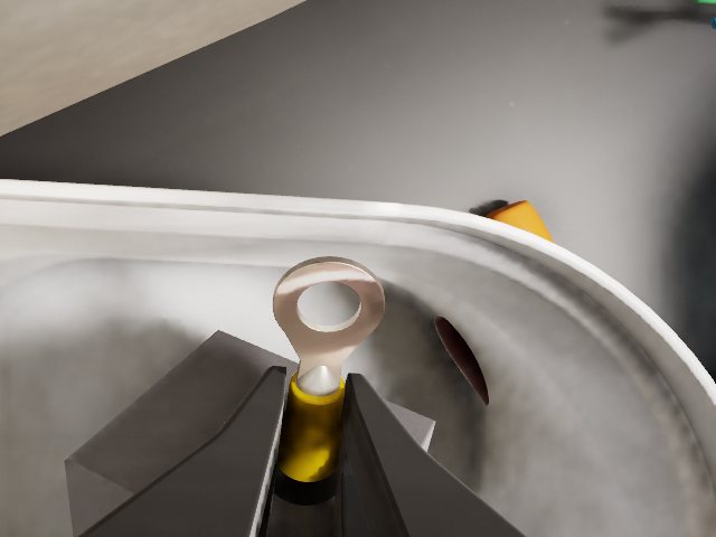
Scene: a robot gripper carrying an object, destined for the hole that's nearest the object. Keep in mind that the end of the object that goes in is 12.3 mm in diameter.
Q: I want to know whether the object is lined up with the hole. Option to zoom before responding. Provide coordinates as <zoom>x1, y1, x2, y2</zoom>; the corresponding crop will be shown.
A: <zoom>190, 207, 520, 537</zoom>
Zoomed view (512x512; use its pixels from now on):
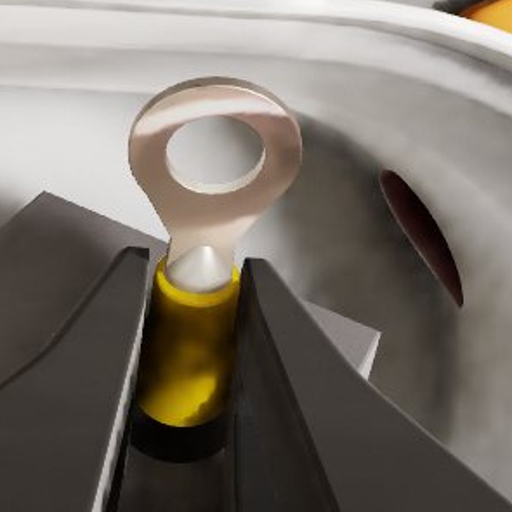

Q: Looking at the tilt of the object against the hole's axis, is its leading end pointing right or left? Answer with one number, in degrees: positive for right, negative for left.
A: 0

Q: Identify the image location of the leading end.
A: [181, 384]

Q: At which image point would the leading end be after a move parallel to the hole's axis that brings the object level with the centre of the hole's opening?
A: [175, 429]

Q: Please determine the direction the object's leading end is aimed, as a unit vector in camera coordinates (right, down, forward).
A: [-0.14, 0.80, 0.58]

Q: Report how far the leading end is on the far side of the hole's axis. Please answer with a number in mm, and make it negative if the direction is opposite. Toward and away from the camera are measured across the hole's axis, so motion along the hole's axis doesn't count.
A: -2.6

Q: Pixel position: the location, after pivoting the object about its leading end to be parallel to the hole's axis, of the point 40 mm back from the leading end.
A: [224, 102]

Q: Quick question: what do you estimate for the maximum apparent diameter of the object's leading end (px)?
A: 103 px

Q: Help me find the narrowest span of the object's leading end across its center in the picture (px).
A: 84 px

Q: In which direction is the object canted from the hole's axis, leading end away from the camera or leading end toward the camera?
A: Away

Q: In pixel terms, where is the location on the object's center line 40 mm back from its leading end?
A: [219, 120]
